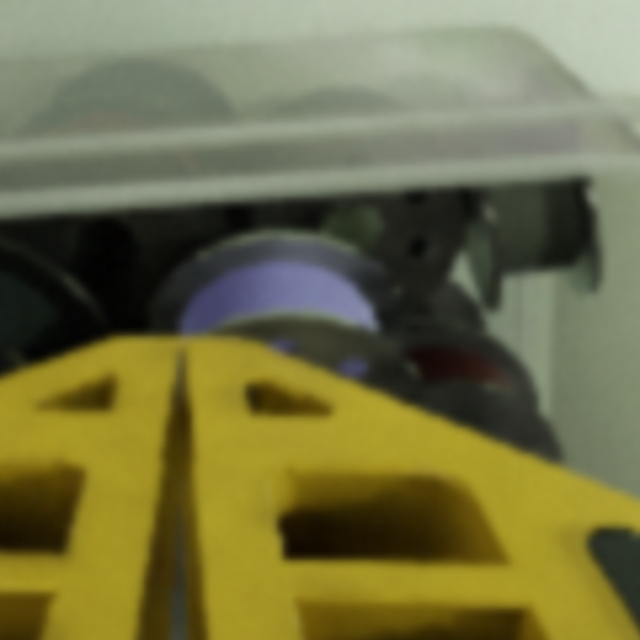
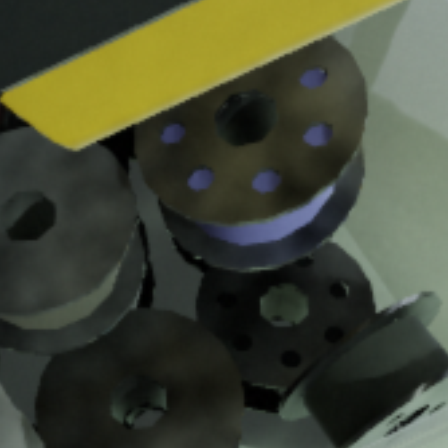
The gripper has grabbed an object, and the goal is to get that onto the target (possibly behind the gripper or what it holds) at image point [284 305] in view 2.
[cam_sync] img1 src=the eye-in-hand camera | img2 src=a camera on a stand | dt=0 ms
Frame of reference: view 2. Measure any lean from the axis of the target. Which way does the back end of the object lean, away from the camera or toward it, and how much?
Toward the camera, 6 degrees.

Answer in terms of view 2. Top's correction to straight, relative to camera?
6° away from the camera.

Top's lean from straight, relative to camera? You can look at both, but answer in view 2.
6° toward the camera.

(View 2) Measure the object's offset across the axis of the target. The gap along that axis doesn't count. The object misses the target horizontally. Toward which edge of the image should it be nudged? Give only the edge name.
right

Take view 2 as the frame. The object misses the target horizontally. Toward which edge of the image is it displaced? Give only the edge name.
left

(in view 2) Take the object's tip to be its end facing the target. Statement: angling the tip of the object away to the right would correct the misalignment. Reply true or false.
false

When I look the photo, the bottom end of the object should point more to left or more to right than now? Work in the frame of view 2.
left

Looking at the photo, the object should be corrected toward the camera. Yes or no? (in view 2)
Yes
